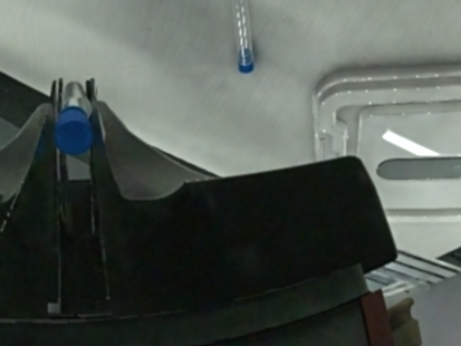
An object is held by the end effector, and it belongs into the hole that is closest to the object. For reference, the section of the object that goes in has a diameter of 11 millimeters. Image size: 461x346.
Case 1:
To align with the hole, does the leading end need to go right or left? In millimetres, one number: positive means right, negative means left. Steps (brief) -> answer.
Leading end at (72, 117), hole at (76, 109)
Gap along the axis ≈ 21.3 mm
Pushed straight in, it lands at (71, 108)
Its miss has a component of 5.0 px left
Scale that way ≈ 2.39 px/mm
Offset = 5.0 / 2.39 = 2.1 mm
Answer: 2.1
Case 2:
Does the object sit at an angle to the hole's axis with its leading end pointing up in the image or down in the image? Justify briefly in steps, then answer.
Leading end at (72, 117)
10 mm back along its center line: (73, 129)
If it were straight, that would be at (73, 122)
The difference has a component of 6.9 px down in the image
At about 2.85 px/mm, that's 6.9 / 2.85 = 2.4 mm
Its tail end leans asin(2.4 / 10) = 14° that way, so its leading end points up in the image
Answer: Up
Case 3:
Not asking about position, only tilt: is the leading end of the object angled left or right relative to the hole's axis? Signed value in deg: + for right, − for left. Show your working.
Leading end at (72, 117)
10 mm back along its center line: (73, 129)
If it were straight, that would be at (73, 122)
The difference has a component of 0.2 px right
At about 2.94 px/mm, that's 0.2 / 2.94 = 0.1 mm
Its tail end leans asin(0.1 / 10) = 1° that way, so its leading end points left
Answer: -1
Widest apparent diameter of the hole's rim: 27 px
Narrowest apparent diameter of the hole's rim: 26 px
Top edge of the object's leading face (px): (72, 103)
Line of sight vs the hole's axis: 9°
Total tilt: 14°
